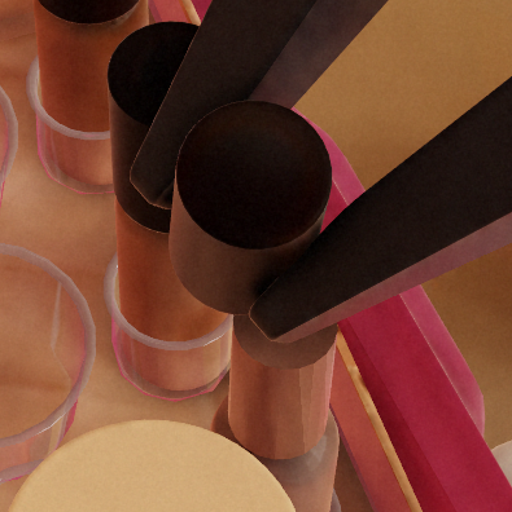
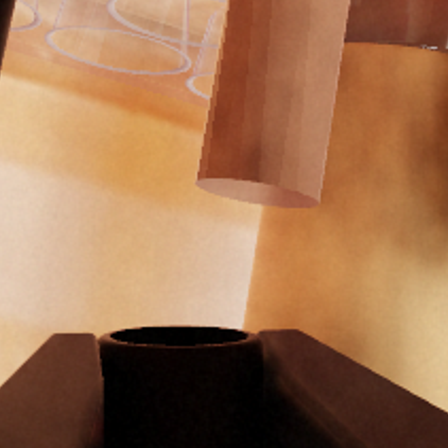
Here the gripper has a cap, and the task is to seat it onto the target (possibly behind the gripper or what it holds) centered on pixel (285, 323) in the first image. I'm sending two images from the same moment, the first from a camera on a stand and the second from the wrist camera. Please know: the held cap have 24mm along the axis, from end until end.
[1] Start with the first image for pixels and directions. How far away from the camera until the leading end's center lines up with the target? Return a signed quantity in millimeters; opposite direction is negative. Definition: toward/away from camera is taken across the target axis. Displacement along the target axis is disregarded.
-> -0.9
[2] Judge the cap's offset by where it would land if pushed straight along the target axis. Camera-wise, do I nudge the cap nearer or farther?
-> nearer
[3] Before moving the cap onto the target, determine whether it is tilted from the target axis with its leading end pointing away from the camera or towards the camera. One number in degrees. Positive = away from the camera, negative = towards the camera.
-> 15.0
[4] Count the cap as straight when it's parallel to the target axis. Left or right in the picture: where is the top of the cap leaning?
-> Right
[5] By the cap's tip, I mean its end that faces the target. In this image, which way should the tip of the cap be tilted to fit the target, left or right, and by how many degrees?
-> Right, 1.9 degrees
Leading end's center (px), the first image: [240, 246]
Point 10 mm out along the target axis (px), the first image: [289, 274]
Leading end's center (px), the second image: [179, 335]
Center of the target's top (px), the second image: [256, 193]
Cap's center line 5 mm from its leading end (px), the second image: [180, 392]
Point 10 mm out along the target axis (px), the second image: [237, 306]
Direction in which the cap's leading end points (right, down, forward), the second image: [-0.01, -1.00, 0.05]
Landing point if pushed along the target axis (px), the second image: [204, 189]
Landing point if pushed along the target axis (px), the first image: [237, 312]
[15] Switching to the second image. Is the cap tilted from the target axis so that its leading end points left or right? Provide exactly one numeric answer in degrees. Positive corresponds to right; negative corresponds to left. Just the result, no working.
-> -10.5
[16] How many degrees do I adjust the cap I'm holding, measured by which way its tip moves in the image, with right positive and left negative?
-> 10.5°
